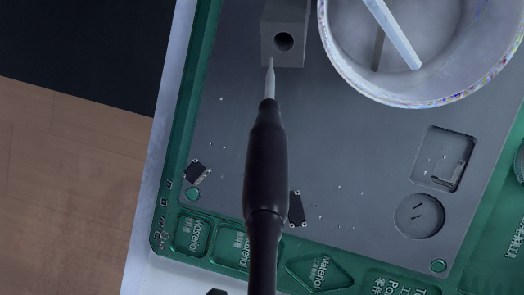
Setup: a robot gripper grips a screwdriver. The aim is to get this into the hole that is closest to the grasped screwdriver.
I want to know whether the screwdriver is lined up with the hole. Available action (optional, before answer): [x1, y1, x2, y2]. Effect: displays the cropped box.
[210, 10, 310, 110]
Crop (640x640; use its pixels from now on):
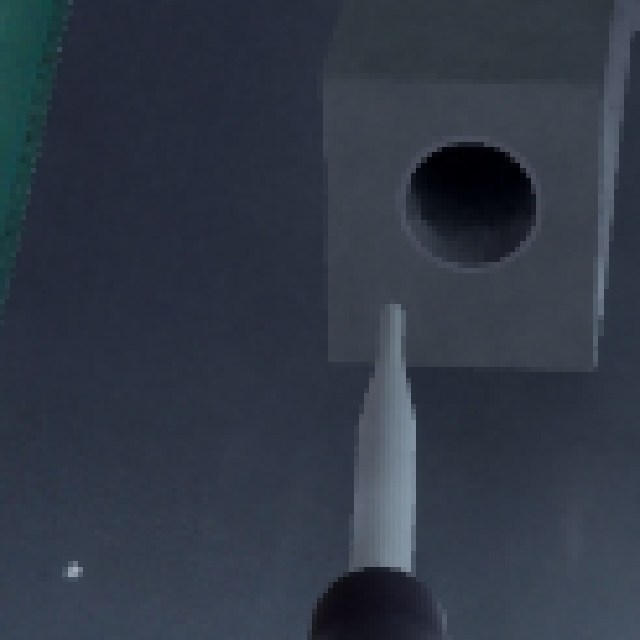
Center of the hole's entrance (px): (470,205)
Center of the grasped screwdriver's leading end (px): (392,305)
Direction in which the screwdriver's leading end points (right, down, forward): [0.03, -0.62, 0.78]
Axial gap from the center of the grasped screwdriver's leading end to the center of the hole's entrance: 11.0 mm
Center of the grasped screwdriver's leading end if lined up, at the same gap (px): (455,282)
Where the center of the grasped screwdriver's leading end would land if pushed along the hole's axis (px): (409,227)

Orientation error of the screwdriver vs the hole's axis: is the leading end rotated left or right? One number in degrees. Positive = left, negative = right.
5

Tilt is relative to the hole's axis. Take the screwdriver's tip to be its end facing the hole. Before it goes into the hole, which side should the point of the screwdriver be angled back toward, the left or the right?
It should be angled back toward the right.

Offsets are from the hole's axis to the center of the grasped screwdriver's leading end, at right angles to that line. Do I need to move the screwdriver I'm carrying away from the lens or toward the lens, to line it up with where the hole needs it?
I need to move it toward the lens.
